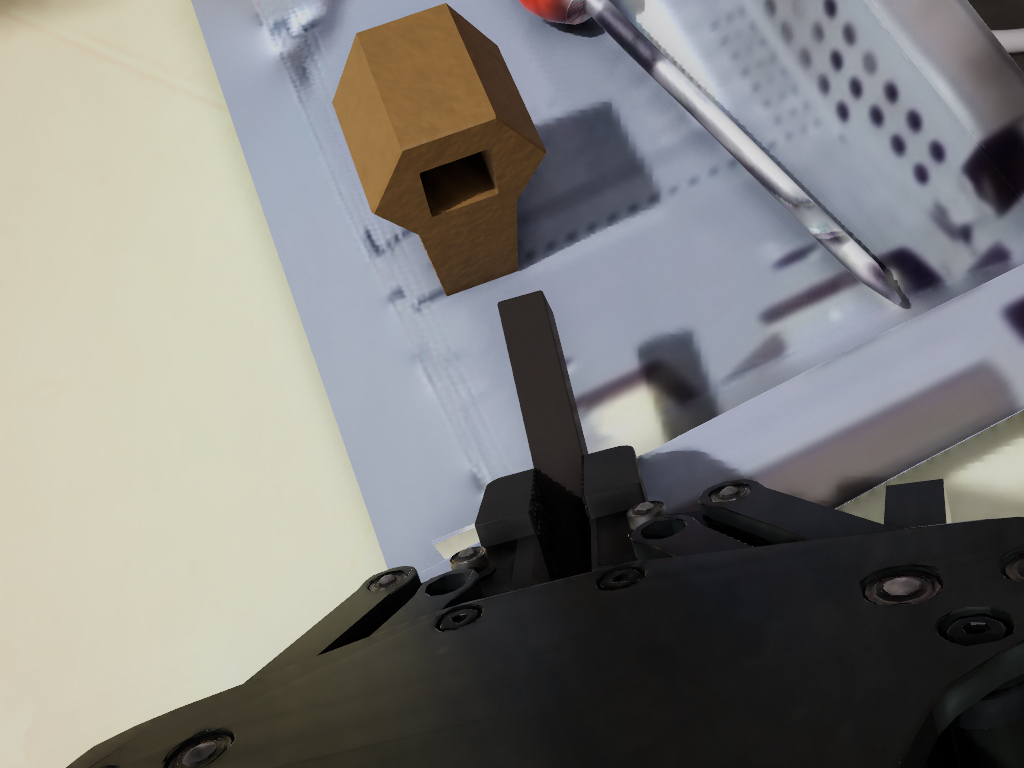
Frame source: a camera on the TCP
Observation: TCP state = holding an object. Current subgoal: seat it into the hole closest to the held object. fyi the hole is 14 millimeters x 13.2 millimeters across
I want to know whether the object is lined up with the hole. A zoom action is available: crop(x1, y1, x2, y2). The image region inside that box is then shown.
crop(290, 20, 790, 520)
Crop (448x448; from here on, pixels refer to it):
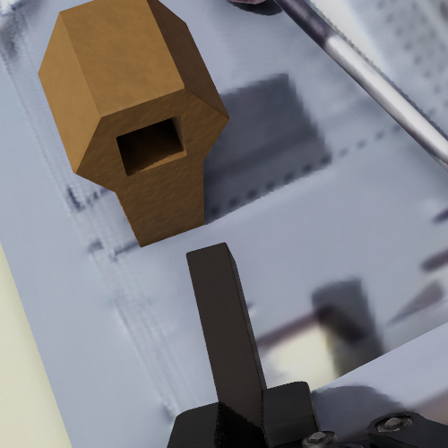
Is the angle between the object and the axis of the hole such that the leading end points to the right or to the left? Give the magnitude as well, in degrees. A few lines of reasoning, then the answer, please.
Leading end at [210, 256]
30 mm back along its center line: [244, 409]
If it were straight, that would be at [271, 401]
The difference has a component of 28.0 px to the left
At about 5.86 px/mm, that's 28.0 / 5.86 = 4.8 mm
Its rear end leans asin(4.8 / 30) = 9° that way, so its leading end points to the right
Answer: right, 9°
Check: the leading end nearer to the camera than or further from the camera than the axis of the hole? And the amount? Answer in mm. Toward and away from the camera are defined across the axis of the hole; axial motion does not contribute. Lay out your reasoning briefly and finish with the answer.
Leading end at [210, 256], hole at [152, 146]
Gap along the axis ≈ 28.7 mm
Pushed straight in, it lands at [160, 136]
Its miss has a component of 6.5 px nearer to the camera
Scale that way ≈ 2.95 px/mm
Offset = 6.5 / 2.95 = 2.2 mm
Answer: nearer, 2.2 mm
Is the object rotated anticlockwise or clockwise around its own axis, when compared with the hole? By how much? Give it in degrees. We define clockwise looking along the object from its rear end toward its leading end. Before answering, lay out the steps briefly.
Across its leading end, its midline runs from [190, 262] to [230, 250]
Matched to the hole, that would run from [190, 260] to [231, 252]
So it's rolled about 10° anticlockwise
Answer: anticlockwise, 10°
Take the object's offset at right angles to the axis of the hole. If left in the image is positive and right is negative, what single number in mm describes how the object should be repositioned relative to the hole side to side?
+2.3 mm
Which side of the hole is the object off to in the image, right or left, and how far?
Right, 2.3 mm
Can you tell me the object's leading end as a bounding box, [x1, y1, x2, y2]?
[184, 240, 235, 271]
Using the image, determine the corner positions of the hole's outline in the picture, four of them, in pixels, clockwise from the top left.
[115, 137], [180, 114], [186, 155], [127, 176]
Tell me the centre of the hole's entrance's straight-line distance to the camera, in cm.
17.3 cm
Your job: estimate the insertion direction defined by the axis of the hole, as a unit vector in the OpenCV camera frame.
[-0.34, -0.86, 0.38]
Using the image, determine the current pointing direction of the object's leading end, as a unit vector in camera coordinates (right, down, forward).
[-0.19, -0.90, 0.39]
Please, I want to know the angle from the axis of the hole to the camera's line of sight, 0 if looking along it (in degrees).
55°
